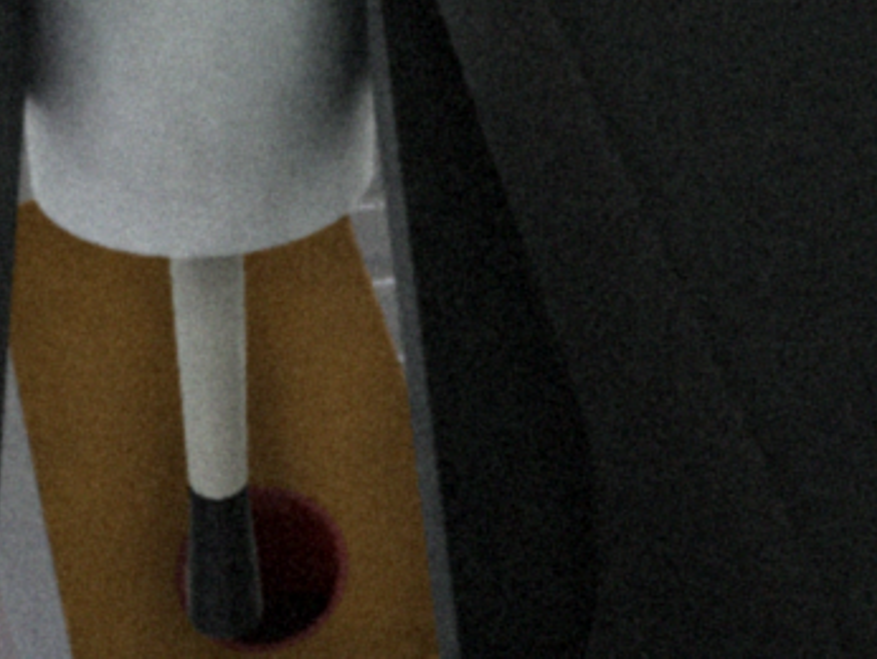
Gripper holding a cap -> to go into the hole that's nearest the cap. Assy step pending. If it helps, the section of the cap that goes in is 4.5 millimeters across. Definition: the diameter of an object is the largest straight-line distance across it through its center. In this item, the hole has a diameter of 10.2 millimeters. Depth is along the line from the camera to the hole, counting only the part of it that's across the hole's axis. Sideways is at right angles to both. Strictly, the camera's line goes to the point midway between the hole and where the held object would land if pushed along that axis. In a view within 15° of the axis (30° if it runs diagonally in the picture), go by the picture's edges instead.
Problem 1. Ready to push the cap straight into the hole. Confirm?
Not yet. Tilt the cap's back end 15° left and 23° toward the camera, pivoting on its leading end. Move the cap 0.003 m right and 0.005 m away from the camera. Then push it straight in.

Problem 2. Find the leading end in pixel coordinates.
[225, 615]

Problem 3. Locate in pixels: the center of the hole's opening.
[261, 567]

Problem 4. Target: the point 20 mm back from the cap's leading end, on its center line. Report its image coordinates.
[211, 339]

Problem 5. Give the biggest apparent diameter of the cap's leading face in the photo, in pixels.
74 px

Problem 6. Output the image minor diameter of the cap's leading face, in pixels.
51 px

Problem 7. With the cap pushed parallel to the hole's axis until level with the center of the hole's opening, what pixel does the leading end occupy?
[240, 650]

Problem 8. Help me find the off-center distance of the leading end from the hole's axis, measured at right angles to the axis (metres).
0.006 m
